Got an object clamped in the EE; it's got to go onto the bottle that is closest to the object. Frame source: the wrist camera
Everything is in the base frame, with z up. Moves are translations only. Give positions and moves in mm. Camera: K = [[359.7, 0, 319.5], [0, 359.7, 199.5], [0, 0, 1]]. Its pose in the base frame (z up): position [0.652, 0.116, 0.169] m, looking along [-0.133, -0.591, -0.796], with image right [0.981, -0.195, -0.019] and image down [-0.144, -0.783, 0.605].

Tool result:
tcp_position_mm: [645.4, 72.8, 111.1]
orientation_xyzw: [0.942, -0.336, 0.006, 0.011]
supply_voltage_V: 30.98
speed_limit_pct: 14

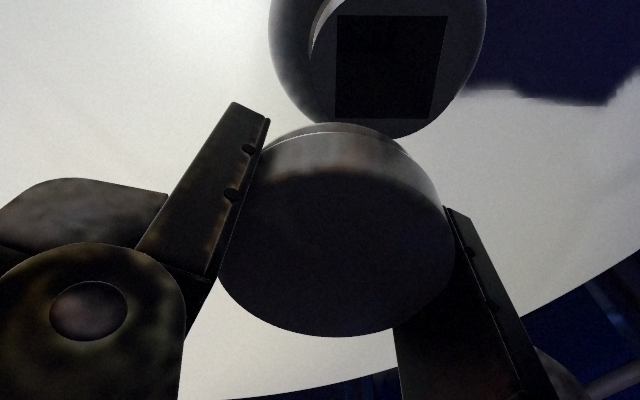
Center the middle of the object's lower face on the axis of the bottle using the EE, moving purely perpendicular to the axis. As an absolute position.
[660.1, 90.8, 111.1]
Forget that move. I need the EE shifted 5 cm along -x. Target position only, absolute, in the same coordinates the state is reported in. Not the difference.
[595.4, 72.8, 111.1]
